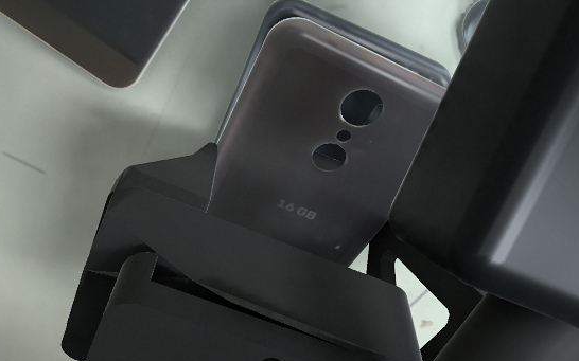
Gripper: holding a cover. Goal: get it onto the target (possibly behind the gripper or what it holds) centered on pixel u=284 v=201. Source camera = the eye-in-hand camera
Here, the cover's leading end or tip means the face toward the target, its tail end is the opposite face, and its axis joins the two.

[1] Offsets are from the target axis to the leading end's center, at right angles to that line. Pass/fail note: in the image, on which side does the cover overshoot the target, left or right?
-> Left

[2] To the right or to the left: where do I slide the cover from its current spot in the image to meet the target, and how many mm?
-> To the right, 1 mm

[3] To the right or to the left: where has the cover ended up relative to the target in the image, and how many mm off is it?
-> To the left, 1 mm

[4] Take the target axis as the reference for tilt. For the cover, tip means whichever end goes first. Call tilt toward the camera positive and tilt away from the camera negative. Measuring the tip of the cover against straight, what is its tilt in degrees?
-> +2.8°

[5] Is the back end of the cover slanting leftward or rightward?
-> It slants leftward.

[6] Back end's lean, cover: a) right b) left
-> b

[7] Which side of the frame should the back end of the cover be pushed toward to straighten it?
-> Right

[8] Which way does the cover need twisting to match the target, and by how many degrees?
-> Counterclockwise, 1.7°
